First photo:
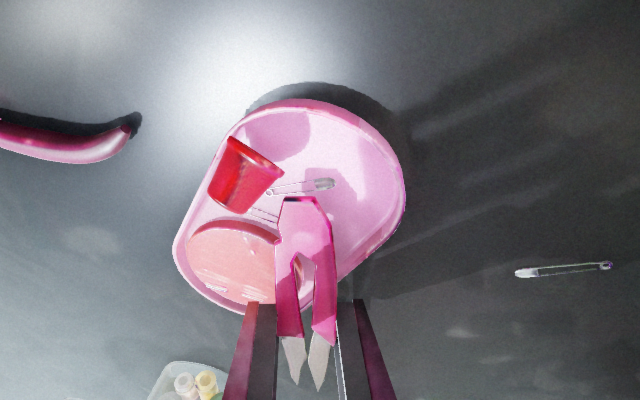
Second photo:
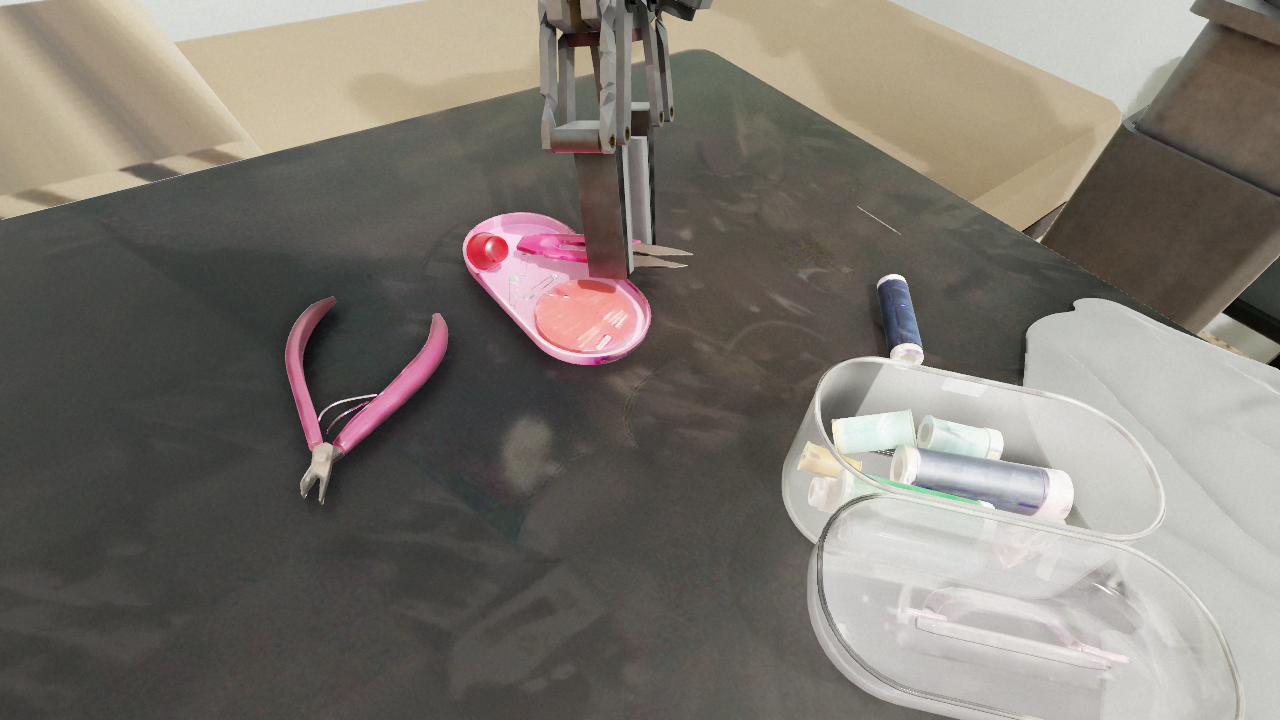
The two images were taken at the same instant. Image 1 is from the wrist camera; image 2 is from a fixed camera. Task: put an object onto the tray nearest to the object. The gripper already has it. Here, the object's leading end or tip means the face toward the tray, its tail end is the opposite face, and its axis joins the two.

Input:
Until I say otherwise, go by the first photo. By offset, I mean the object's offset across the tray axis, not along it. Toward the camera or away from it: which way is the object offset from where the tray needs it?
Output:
Away

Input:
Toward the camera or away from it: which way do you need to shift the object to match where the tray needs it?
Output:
Toward

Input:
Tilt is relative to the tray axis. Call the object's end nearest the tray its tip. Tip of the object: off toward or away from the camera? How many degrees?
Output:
Away, 12.6°

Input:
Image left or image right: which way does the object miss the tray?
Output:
Image right

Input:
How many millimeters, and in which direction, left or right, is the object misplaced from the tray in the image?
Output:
22.0 mm, right

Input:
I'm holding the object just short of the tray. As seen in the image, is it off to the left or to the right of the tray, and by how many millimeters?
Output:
To the right, 22.0 mm
